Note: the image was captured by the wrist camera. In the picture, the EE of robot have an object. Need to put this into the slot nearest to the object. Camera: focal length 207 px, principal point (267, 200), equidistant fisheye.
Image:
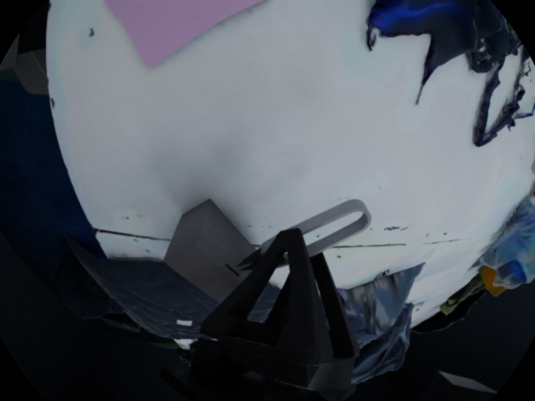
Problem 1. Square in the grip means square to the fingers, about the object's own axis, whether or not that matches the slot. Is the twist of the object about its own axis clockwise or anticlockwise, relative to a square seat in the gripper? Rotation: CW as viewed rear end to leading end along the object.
clockwise
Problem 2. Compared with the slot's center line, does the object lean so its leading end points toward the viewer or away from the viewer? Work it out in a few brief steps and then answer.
If it were straight, the object would be seen about 60° from end-on
It's seen about 52° from end-on
Its rear end leans 60 - 52 = 8° toward the viewer, so its leading end points away from the viewer
So: away
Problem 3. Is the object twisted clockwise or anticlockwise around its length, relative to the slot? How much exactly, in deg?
clockwise, 11 degrees
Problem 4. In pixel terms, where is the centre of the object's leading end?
(237, 268)
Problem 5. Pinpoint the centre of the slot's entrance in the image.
(232, 270)
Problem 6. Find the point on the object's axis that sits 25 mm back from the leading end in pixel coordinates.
(262, 259)
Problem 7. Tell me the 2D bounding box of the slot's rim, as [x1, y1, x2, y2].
[225, 263, 239, 276]
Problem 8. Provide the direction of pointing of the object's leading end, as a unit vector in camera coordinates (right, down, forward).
[-0.81, 0.45, 0.38]
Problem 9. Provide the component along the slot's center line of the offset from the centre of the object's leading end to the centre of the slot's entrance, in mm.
4.9 mm
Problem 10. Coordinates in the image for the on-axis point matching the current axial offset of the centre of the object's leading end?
(237, 268)
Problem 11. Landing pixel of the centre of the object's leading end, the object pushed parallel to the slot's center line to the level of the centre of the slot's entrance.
(232, 270)
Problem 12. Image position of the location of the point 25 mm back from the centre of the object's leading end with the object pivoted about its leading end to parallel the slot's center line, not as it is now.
(264, 258)
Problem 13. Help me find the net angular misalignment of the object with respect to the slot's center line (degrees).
9 degrees
